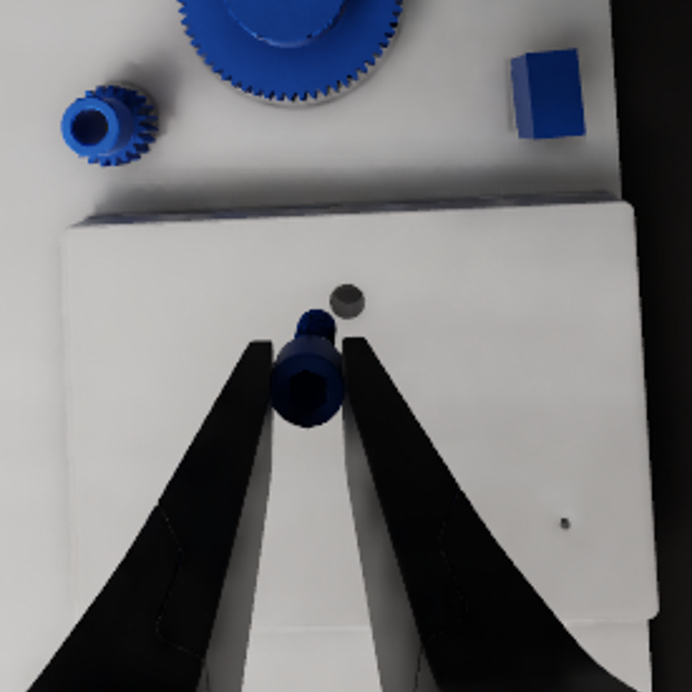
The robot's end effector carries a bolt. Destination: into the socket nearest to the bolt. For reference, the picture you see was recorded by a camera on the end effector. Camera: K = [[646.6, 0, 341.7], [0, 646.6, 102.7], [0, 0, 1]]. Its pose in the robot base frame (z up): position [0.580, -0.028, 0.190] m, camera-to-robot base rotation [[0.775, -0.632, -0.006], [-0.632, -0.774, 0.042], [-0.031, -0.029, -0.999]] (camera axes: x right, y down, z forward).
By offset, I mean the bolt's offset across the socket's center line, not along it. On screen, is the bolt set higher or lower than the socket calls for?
higher
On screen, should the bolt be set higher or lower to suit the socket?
lower
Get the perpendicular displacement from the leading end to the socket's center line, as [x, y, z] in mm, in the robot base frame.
[2.0, -6.5, 0.0]
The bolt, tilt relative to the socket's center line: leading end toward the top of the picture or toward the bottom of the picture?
up
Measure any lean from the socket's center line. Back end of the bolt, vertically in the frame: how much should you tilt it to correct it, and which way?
4°, up
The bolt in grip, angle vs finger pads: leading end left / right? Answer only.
right
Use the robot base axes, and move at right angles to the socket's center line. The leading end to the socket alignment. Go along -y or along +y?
-y
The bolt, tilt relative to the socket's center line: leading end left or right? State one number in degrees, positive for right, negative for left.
0
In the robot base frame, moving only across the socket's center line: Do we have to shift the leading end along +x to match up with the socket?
yes
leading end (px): (316, 327)
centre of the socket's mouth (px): (347, 301)
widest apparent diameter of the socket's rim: 35 px
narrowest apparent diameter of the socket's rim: 34 px
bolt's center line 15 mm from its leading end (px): (311, 357)
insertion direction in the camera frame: [0.03, 0.03, 1.00]
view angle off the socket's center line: 15°
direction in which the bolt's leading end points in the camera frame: [0.02, -0.03, 1.00]
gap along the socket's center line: 33.1 mm
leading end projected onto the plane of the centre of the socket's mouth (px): (325, 286)
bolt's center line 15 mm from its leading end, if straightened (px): (311, 352)
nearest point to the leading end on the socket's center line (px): (343, 345)
